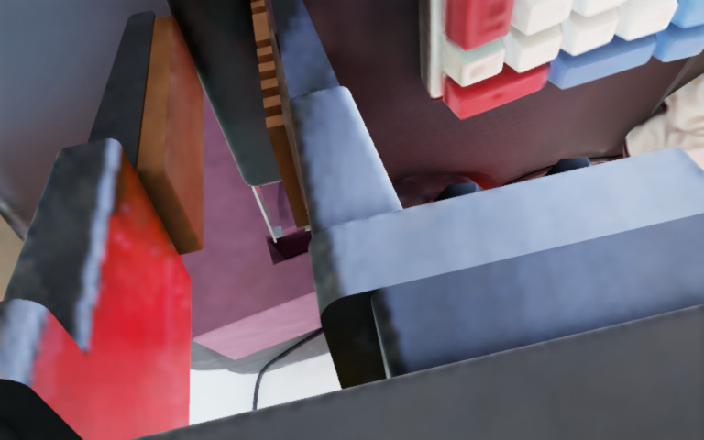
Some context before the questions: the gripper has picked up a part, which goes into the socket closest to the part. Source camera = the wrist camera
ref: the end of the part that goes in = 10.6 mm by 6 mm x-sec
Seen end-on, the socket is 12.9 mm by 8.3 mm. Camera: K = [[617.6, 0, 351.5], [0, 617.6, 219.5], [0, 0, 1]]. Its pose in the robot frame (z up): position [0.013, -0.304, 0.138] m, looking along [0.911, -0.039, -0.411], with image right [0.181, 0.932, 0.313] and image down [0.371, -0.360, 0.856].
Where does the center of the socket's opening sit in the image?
(292, 241)
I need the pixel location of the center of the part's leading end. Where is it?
(293, 229)
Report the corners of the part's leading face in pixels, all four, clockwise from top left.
(271, 224), (311, 214), (315, 234), (275, 243)
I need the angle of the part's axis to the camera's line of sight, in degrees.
31 degrees
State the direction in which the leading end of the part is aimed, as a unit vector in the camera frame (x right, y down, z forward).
[0.09, 0.50, 0.86]
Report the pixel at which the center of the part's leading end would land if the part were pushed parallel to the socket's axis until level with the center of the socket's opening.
(295, 232)
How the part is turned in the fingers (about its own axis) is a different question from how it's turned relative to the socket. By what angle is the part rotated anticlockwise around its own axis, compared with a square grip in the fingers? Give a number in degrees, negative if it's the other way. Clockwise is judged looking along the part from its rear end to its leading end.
1
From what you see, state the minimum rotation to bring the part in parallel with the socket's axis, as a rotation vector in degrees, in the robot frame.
[0, 6, 8]
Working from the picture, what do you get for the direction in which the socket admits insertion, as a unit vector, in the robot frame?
[1.00, 0.00, 0.00]
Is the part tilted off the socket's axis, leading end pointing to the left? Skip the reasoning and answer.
Yes
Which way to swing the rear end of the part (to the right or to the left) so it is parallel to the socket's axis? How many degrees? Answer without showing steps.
Left, 5 degrees
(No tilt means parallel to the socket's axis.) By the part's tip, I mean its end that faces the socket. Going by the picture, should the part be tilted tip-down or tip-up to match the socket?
tip-up
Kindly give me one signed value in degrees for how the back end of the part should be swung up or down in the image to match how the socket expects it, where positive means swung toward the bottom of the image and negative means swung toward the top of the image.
+8°
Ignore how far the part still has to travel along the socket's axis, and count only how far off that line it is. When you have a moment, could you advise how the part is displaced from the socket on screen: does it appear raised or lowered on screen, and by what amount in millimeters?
Raised, 2.7 mm
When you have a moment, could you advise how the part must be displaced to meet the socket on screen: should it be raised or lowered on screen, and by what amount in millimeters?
Lowered, 2.7 mm
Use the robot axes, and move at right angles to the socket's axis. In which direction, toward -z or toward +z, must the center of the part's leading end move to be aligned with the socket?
+z
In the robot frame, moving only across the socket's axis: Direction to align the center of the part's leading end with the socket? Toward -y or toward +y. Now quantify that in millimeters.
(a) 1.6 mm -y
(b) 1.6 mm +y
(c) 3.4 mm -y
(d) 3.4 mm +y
a
